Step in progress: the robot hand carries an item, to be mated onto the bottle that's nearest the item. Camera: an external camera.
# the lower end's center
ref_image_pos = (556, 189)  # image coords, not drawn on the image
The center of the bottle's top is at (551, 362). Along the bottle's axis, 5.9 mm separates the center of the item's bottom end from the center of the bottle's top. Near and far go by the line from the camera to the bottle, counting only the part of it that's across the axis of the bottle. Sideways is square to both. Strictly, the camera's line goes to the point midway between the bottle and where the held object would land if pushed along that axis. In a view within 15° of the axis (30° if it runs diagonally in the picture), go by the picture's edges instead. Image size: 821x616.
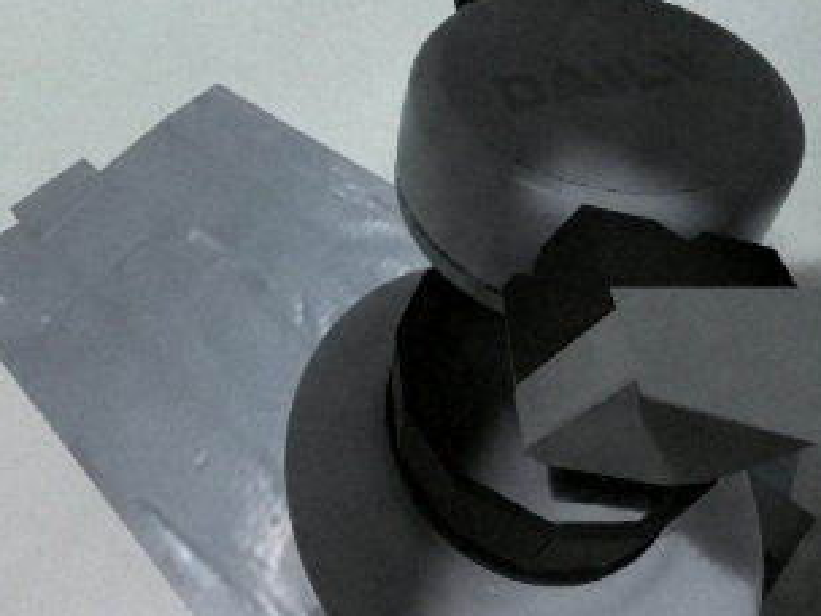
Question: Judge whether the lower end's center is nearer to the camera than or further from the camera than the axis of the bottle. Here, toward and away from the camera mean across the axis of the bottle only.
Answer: further
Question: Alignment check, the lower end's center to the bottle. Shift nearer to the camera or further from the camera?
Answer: nearer
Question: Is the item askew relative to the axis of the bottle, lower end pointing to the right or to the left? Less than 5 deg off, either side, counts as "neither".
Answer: neither
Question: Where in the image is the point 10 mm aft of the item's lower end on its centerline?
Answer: (576, 133)
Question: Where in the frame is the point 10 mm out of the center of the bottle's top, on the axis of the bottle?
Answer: (574, 319)
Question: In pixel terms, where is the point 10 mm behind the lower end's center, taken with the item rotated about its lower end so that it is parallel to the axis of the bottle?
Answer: (575, 134)
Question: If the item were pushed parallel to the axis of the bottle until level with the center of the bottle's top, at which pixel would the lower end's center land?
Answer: (546, 217)
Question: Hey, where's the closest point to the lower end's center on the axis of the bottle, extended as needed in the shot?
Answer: (564, 338)
